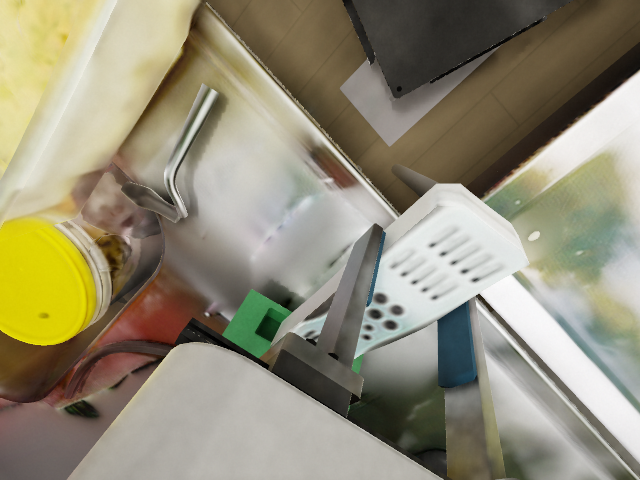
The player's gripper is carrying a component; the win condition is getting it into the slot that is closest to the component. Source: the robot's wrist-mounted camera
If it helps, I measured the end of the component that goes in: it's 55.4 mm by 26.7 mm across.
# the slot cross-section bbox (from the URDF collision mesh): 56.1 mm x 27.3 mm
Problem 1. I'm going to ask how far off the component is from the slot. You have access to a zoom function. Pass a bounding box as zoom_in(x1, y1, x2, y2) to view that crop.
zoom_in(140, 100, 520, 480)
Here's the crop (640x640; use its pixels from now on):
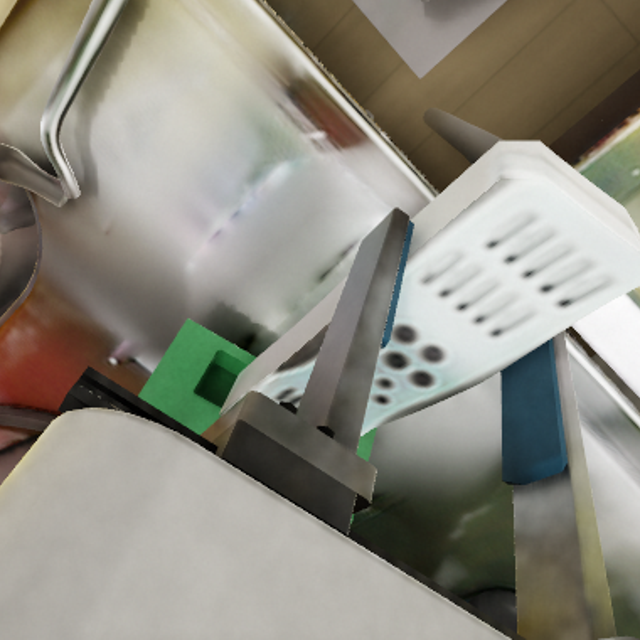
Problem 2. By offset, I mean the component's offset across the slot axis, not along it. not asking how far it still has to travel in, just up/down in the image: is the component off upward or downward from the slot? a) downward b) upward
a
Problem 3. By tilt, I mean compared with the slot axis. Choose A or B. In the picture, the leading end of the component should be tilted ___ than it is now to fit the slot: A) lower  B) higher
B
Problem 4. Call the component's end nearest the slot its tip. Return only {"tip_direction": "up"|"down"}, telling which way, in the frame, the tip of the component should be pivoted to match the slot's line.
{"tip_direction": "up"}
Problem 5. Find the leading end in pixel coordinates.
[274, 423]
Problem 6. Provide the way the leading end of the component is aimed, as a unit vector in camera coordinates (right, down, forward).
[-0.54, 0.58, 0.61]
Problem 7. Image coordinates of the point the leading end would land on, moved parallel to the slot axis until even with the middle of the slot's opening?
[270, 426]
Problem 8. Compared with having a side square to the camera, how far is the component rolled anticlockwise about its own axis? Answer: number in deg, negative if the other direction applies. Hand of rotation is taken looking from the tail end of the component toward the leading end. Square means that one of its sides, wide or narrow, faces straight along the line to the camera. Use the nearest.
30.6
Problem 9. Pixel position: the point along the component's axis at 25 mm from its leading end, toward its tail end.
[302, 403]
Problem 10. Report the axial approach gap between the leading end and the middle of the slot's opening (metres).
0.0061
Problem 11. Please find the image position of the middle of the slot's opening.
[253, 396]
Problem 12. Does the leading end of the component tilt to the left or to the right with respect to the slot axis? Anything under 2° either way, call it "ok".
left
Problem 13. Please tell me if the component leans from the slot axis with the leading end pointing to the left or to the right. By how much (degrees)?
9.9° left
